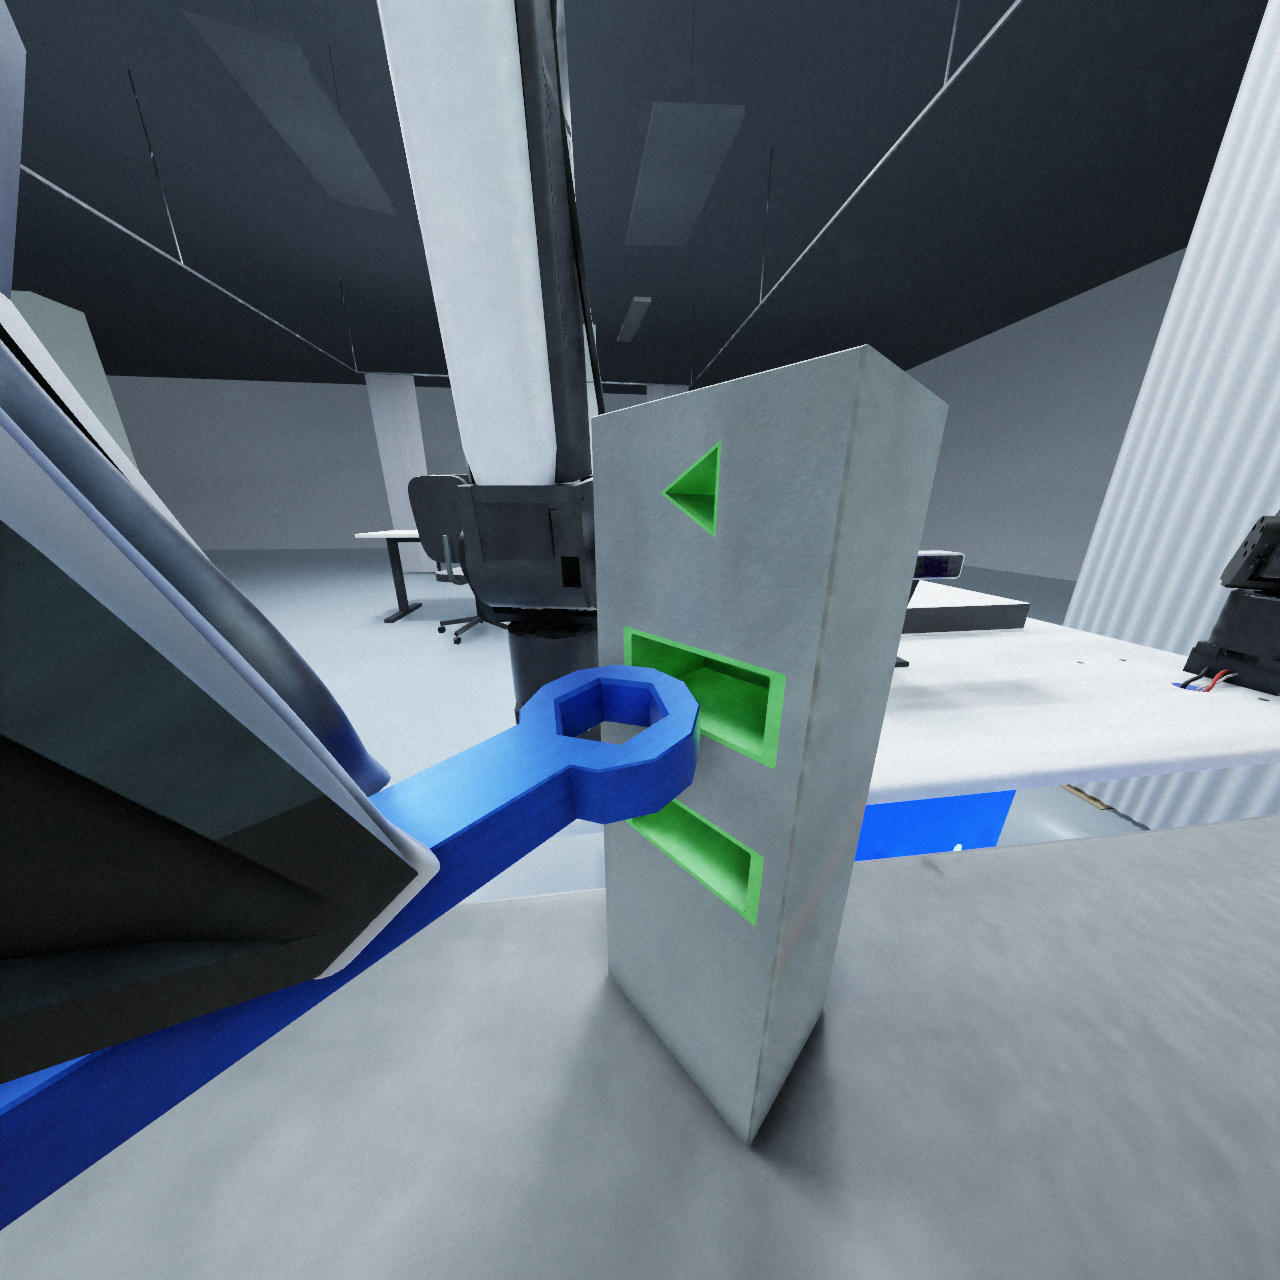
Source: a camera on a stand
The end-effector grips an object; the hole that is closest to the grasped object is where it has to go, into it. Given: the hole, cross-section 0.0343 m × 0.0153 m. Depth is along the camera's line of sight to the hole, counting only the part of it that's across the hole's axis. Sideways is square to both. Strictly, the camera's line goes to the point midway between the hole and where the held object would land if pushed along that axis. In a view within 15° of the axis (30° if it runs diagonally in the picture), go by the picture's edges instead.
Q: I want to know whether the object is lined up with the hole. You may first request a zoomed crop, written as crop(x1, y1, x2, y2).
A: crop(370, 400, 930, 960)
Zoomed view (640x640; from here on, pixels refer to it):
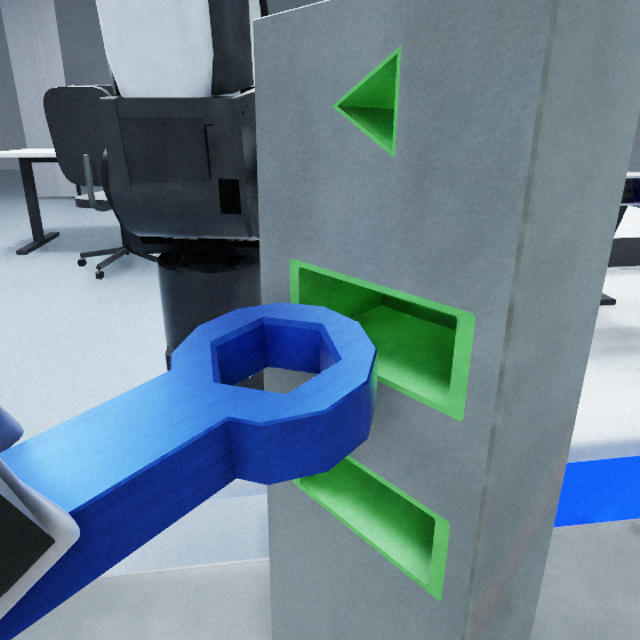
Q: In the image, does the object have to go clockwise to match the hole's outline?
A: No.
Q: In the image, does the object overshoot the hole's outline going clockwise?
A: Yes.
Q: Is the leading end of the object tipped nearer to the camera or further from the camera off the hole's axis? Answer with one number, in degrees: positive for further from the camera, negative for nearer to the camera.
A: -4
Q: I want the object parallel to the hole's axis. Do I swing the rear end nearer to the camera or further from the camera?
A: Nearer
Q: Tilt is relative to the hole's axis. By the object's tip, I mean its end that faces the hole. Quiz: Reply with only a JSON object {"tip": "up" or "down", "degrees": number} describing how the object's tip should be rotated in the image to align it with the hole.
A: {"tip": "down", "degrees": 5}
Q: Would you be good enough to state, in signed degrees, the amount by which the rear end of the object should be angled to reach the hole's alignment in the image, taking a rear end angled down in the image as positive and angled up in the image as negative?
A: -5°
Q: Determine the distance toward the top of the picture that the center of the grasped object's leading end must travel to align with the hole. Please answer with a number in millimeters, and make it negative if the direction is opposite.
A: 0.1
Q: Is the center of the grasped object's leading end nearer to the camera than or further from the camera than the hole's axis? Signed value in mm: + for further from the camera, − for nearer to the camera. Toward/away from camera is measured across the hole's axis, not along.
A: 0.2
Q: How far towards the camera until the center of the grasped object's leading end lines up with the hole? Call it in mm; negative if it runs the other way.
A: 0.2
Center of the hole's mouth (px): x=364, y=328
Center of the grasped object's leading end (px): x=342, y=339
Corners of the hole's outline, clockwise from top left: x=298, y=266, x=457, y=316, x=447, y=408, x=299, y=337
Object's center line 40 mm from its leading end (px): x=105, y=479
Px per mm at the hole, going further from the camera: 4.0
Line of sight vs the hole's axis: 45 degrees
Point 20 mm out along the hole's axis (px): x=276, y=367
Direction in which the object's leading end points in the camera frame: [0.72, -0.31, 0.61]
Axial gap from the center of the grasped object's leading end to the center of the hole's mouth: 5.7 mm
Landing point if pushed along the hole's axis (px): x=363, y=329
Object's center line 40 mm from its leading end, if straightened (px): x=97, y=446
